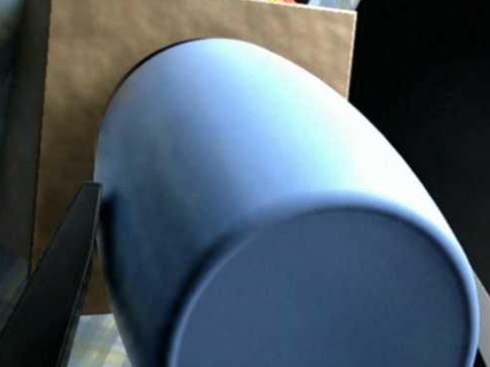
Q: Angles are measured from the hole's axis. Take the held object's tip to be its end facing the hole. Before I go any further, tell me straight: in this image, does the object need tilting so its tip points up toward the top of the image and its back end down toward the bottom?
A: No
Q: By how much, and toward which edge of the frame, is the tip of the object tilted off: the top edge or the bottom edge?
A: 4° toward the top edge
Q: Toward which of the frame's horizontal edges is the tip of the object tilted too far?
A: Toward the top edge
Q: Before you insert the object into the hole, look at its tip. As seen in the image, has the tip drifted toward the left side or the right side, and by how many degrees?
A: The right side, 6 degrees
